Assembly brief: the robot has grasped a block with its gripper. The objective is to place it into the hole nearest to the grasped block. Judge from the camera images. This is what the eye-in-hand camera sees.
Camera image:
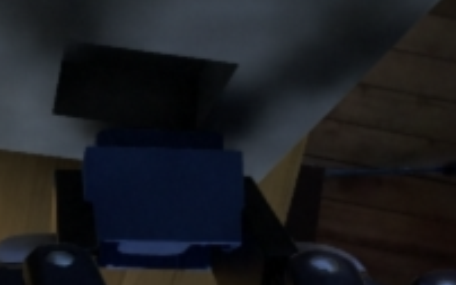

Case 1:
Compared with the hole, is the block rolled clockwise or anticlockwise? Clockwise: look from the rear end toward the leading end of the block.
anticlockwise

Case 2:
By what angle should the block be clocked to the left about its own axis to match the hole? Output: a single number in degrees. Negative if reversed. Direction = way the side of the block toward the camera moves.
-3

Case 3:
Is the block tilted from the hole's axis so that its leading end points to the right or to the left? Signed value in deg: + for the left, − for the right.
+4

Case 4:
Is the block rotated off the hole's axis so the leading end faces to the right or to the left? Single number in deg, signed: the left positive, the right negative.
+4

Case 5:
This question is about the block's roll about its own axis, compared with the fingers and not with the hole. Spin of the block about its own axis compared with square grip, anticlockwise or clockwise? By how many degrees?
2° anticlockwise

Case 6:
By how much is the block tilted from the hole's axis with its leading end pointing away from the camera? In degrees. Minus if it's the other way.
-4

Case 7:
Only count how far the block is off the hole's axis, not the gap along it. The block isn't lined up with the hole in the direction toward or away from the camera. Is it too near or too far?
Too far

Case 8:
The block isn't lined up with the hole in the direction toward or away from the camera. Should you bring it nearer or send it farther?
Nearer

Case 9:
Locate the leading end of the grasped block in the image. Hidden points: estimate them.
(152, 150)

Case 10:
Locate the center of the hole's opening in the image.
(137, 91)

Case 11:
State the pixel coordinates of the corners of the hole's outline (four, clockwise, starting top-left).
(65, 40), (240, 63), (195, 133), (51, 114)

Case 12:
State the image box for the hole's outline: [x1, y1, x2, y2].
[51, 40, 240, 133]

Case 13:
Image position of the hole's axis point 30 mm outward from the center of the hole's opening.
(125, 231)

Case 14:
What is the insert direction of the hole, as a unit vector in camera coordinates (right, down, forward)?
[0.11, -0.95, 0.31]

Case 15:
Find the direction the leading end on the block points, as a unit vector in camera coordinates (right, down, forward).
[0.03, -0.97, 0.25]

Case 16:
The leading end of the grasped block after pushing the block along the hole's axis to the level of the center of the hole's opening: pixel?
(154, 123)

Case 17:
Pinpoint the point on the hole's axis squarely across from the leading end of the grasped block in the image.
(134, 120)

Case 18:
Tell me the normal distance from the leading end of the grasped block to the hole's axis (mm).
15
